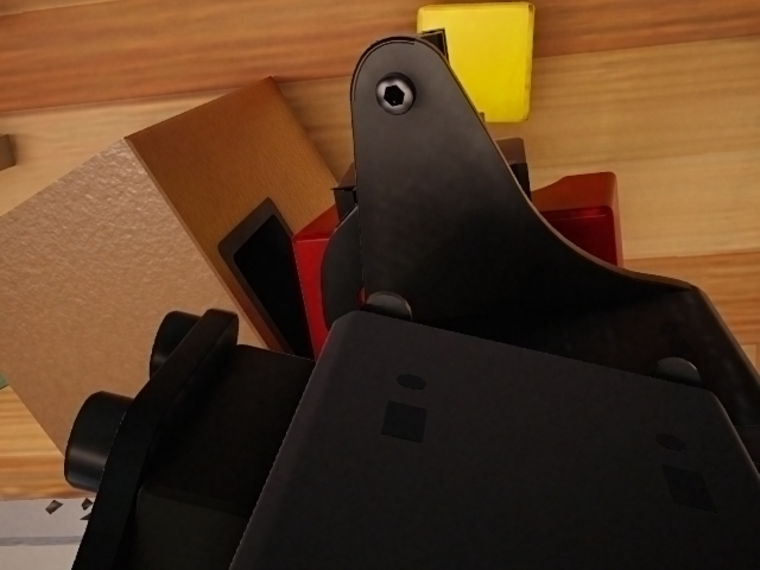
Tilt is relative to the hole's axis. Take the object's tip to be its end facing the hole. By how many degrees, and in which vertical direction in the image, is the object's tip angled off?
22.7° up
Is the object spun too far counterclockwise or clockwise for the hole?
Clockwise
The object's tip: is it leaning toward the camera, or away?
away
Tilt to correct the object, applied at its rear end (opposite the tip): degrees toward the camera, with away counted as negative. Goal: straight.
-4.7°
